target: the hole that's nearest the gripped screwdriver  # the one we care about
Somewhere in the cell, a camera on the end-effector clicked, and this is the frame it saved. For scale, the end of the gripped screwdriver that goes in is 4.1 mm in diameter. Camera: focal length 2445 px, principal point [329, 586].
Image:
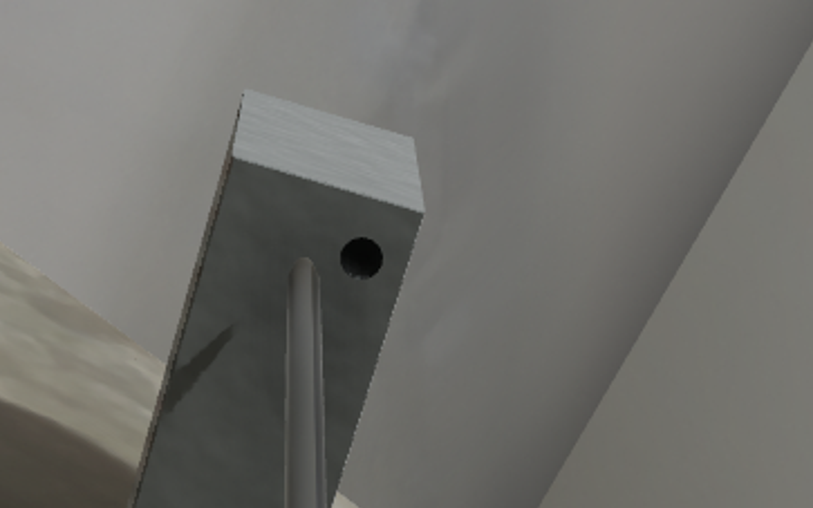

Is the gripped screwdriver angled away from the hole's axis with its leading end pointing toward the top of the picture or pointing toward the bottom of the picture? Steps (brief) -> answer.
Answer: Leading end at [303, 260]
50 mm back along its center line: [304, 435]
If it were straight, that would be at [298, 374]
The difference has a component of 61.5 px toward the bottom of the picture
At about 9.04 px/mm, that's 61.5 / 9.04 = 6.8 mm
Its rear end leans asin(6.8 / 50) = 8° that way, so its leading end points toward the top of the picture
So: Up
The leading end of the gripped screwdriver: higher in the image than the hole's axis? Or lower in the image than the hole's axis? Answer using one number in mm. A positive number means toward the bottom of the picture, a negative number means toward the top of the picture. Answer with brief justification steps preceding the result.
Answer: Leading end at [303, 260], hole at [361, 258]
Gap along the axis ≈ 3.1 mm
Pushed straight in, it lands at [303, 255]
Its miss has a component of 3.5 px toward the top of the picture
Scale that way ≈ 7.8 px/mm
Offset = 3.5 / 7.8 = 0.4 mm
So: -0.4
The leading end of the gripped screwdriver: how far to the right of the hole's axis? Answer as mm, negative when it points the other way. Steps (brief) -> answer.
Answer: Leading end at [303, 260], hole at [361, 258]
Gap along the axis ≈ 3.1 mm
Pushed straight in, it lands at [303, 255]
Its miss has a component of 58.0 px to the left
Scale that way ≈ 7.97 px/mm
Offset = 58.0 / 7.97 = 7.3 mm
So: -7.3
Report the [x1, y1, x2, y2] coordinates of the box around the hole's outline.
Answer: [340, 237, 382, 279]
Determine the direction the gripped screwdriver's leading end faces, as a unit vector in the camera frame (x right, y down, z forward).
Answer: [-0.01, -0.49, 0.87]
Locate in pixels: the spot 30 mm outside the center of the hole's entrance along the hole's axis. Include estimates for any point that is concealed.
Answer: [364, 321]
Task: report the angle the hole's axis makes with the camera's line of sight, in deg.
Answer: 14
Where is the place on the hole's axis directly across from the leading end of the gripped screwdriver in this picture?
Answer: [361, 264]
